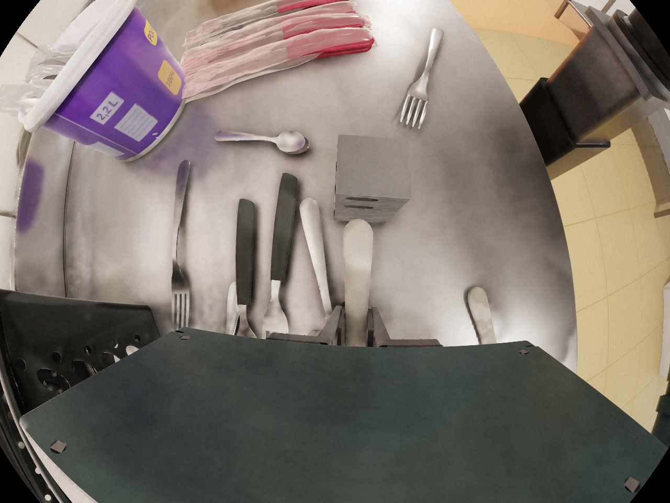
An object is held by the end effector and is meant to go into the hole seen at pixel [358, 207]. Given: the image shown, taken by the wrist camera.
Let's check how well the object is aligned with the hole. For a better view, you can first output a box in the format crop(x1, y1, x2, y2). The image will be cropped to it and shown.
crop(290, 110, 470, 290)
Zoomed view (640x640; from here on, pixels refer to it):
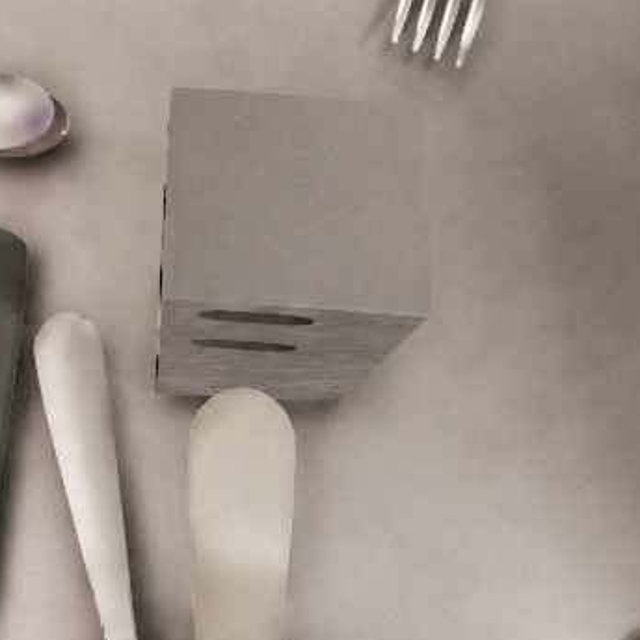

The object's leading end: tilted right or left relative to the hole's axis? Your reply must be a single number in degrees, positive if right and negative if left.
-1

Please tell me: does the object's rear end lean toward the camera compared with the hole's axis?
no

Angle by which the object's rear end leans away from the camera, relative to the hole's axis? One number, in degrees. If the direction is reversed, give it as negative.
3

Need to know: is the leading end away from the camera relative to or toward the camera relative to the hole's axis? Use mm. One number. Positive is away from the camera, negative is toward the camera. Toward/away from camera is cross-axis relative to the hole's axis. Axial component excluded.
-6.9

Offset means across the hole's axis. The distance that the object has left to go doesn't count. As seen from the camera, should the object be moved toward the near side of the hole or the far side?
far

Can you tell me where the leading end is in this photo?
[243, 387]

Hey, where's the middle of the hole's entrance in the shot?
[243, 345]

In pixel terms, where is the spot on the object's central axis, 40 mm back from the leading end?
[238, 609]

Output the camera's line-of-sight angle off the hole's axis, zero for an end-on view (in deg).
75°

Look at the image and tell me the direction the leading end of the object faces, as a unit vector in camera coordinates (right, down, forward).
[0.02, -1.00, 0.03]

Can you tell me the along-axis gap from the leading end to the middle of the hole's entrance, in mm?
9.7 mm

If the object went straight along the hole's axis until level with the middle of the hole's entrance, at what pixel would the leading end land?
[244, 336]

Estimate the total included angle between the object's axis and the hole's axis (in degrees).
3°
